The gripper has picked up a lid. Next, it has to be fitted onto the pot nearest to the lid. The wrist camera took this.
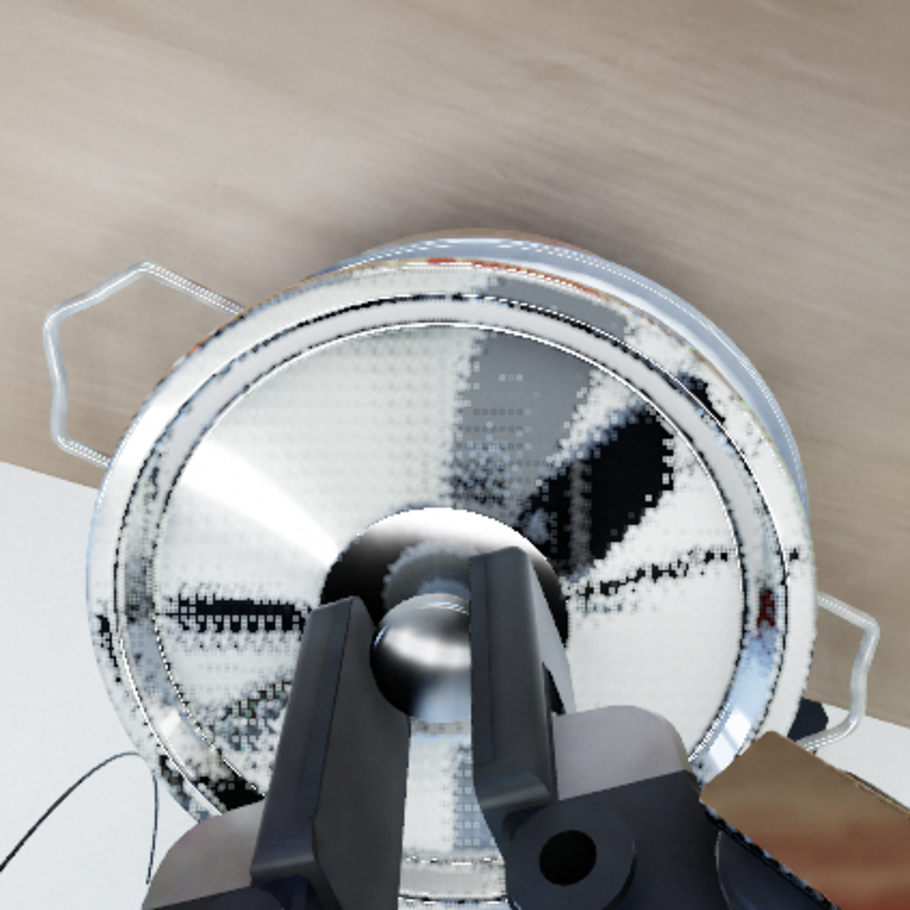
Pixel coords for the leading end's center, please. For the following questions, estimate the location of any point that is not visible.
(444, 608)
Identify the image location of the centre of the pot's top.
(474, 558)
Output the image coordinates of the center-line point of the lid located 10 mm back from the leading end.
(439, 649)
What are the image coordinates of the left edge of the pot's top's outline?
(147, 542)
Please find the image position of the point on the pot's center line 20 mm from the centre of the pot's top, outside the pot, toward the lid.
(472, 646)
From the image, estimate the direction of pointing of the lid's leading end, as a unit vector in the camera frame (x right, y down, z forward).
[0.06, -0.23, 0.97]
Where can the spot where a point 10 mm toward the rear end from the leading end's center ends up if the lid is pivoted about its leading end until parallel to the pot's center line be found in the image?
(440, 657)
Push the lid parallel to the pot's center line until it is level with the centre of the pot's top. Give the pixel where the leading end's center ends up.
(447, 558)
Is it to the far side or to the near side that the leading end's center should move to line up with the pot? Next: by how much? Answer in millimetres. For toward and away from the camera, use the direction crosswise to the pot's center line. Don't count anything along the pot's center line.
0.2 mm to the near side
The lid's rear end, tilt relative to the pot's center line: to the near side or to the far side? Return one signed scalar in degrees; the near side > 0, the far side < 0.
+6
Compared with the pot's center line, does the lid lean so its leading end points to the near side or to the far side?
far side
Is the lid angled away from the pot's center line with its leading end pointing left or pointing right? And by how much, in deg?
1 degree right
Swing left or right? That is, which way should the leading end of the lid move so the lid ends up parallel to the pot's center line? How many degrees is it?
1 degree left
